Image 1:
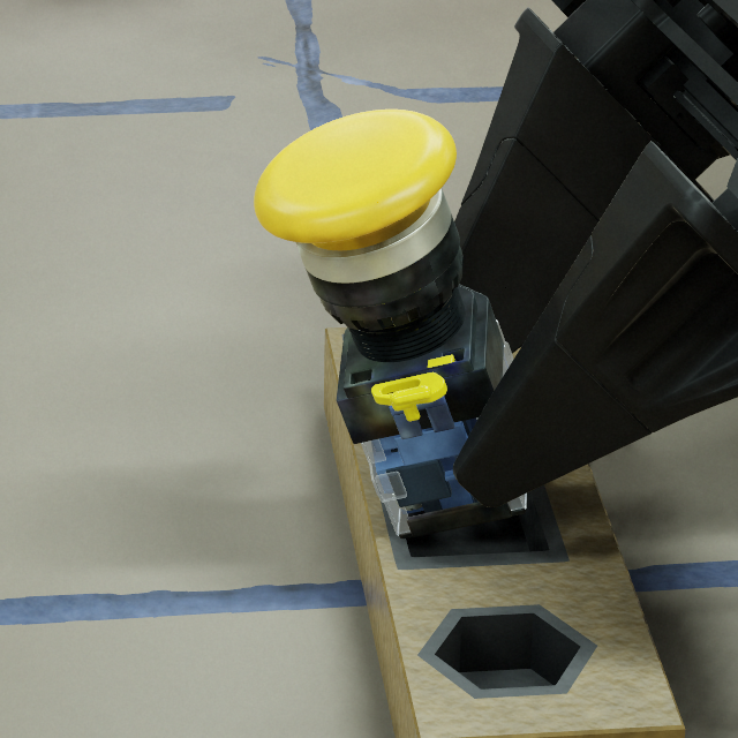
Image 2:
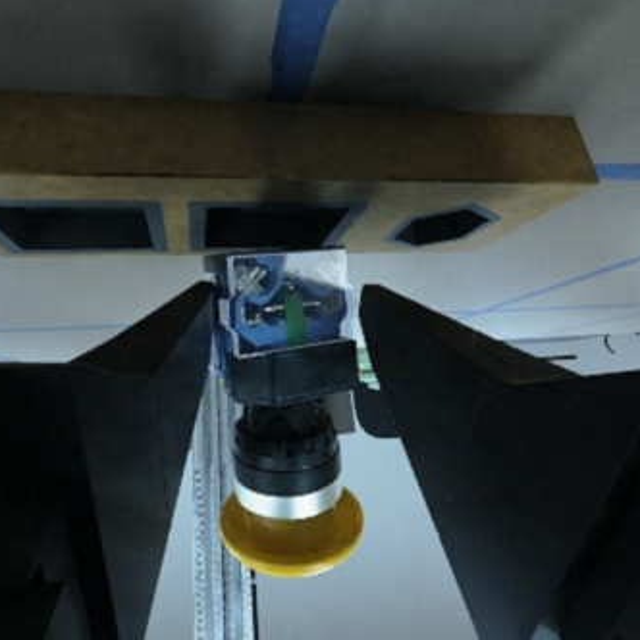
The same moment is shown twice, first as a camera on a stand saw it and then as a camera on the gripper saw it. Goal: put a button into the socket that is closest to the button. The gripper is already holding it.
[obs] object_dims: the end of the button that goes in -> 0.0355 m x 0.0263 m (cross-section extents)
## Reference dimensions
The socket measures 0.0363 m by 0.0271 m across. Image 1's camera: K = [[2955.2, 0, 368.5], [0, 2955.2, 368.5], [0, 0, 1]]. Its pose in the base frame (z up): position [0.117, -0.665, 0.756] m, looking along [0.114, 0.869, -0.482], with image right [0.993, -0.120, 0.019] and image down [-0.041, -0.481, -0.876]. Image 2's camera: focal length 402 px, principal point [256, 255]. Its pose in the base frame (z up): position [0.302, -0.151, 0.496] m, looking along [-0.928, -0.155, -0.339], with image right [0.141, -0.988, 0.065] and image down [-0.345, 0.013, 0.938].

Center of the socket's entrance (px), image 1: [466, 504]
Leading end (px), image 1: [465, 477]
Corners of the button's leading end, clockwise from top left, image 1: [406, 439], [531, 412], [528, 516], [397, 543]
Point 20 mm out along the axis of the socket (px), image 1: [469, 417]
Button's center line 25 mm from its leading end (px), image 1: [428, 377]
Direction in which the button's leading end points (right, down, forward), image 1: [0.30, 0.78, 0.54]
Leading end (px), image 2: [270, 250]
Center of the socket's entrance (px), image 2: [271, 230]
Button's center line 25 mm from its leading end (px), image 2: [276, 341]
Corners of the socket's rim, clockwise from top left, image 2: [206, 207], [350, 208], [319, 247], [204, 248]
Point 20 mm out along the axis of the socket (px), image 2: [276, 299]
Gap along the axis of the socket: 6.1 mm
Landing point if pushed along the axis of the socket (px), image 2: [268, 230]
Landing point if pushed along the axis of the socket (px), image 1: [464, 503]
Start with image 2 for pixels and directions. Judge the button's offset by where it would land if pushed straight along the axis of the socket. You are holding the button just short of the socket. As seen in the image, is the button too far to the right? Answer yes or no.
No
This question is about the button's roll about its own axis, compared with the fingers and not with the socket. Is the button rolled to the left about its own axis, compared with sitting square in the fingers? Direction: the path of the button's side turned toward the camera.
No
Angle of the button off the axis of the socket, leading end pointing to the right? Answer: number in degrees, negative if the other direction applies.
+1
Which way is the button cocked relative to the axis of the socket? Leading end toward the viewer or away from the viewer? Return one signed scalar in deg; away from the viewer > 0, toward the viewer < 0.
-19
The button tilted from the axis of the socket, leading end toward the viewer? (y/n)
Yes
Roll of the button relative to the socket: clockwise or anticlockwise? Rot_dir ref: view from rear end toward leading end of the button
Clockwise
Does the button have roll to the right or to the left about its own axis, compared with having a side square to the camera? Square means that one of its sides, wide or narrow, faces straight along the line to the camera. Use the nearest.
Right
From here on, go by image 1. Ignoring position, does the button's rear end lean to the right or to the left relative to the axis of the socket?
Left
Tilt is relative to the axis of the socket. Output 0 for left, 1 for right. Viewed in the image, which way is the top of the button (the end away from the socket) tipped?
0
